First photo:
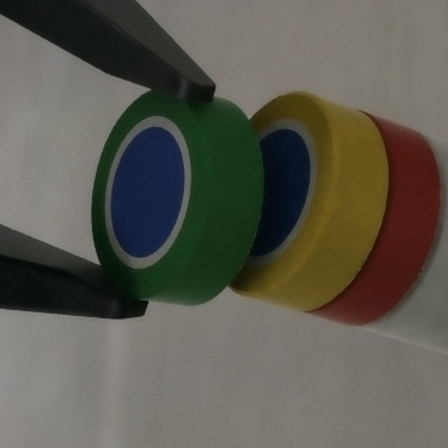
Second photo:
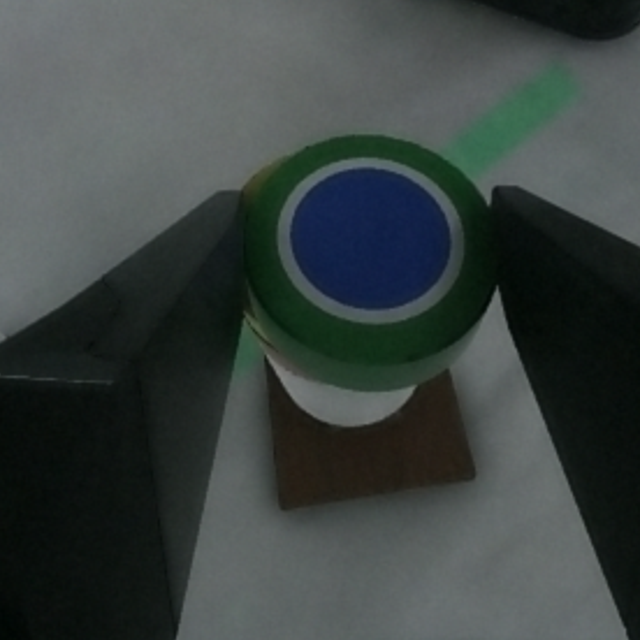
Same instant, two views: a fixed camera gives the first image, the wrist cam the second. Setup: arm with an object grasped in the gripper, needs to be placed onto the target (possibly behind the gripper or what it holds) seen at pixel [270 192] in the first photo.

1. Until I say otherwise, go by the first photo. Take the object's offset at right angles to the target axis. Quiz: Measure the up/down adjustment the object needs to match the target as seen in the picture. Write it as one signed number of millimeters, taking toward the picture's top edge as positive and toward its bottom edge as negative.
+5.6 mm

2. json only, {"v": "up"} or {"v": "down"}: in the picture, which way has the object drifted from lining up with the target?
{"v": "down"}

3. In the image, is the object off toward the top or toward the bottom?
Bottom

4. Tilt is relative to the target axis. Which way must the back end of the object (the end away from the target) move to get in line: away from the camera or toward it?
Away from the camera

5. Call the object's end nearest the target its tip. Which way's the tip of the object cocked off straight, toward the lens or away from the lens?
Away

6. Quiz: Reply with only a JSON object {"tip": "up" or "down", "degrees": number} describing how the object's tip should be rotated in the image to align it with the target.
{"tip": "down", "degrees": 7}

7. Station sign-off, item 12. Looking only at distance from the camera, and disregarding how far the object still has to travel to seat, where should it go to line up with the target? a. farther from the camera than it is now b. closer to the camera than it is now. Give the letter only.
b

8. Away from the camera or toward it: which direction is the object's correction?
Toward the camera.
